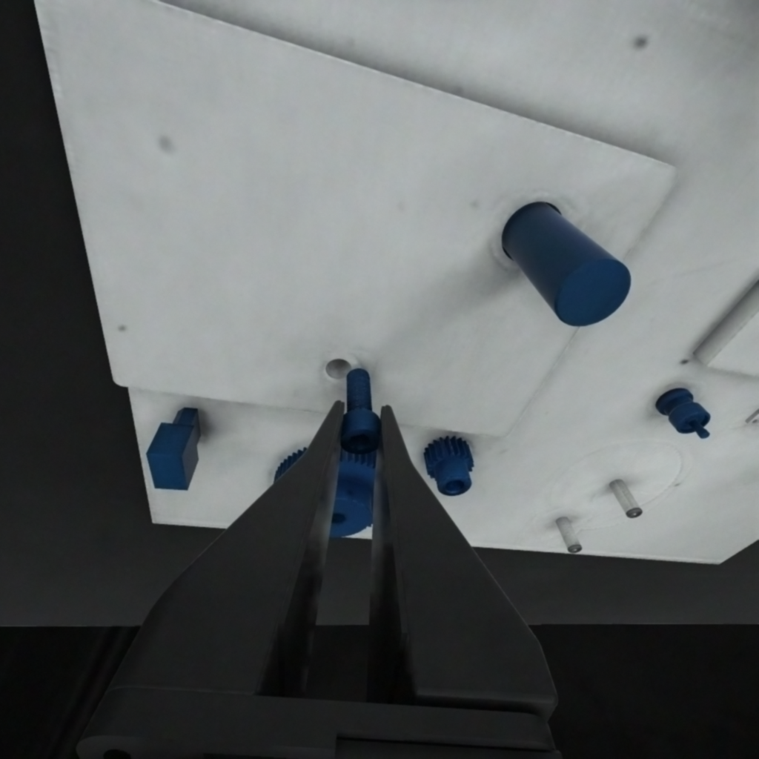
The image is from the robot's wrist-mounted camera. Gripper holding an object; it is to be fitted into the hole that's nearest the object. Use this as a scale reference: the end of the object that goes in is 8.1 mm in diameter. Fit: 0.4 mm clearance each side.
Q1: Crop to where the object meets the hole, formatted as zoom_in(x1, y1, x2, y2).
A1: zoom_in(330, 350, 440, 460)
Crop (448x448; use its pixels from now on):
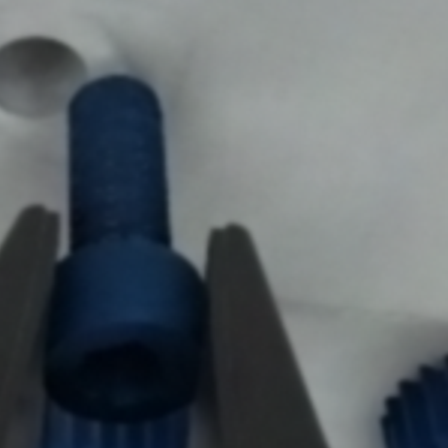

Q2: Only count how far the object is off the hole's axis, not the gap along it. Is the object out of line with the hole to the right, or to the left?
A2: right

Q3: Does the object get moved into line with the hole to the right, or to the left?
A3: left

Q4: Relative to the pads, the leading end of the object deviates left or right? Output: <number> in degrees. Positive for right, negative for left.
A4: -6.0

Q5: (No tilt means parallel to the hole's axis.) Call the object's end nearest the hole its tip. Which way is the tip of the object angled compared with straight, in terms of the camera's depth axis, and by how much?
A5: Toward the camera, 4.4°

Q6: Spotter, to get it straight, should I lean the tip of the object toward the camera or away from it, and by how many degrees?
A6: Away from the camera, 4.4°

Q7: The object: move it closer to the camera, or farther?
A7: Closer

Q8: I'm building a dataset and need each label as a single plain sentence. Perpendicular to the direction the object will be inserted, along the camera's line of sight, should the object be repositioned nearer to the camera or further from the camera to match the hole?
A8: It should be repositioned nearer to the camera.
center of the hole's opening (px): (36, 80)
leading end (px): (115, 110)
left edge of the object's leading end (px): (66, 110)
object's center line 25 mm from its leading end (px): (124, 340)
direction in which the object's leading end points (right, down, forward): [-0.07, -0.69, 0.72]
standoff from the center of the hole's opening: 2.4 mm
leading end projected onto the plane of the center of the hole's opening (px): (114, 92)
